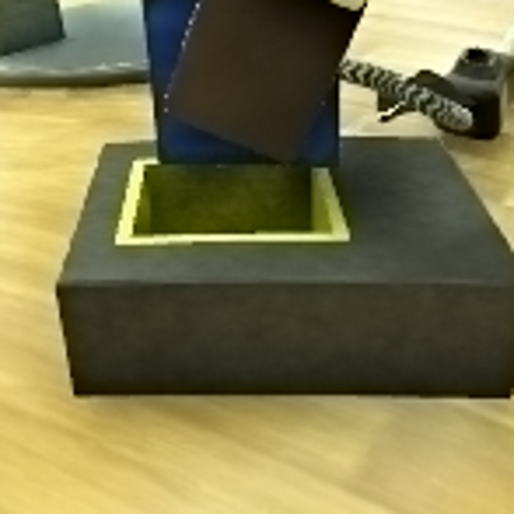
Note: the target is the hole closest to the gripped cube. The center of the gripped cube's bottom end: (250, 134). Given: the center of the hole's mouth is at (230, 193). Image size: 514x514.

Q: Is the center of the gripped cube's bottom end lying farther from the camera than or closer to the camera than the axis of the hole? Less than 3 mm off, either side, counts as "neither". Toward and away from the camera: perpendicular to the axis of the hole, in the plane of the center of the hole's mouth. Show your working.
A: Leading end at (250, 134), hole at (230, 193)
Gap along the axis ≈ 8.0 mm
Pushed straight in, it lands at (252, 176)
Its miss has a component of 16.8 px farther from the camera
Scale that way ≈ 2.18 px/mm
Offset = 16.8 / 2.18 = 7.7 mm
=> farther
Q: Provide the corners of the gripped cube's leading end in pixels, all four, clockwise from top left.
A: (176, 108), (328, 111), (339, 169), (158, 165)
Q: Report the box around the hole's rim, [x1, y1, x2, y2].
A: [130, 159, 334, 237]
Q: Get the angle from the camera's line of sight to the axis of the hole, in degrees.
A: 67
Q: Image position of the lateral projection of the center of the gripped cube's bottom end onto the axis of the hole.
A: (227, 150)
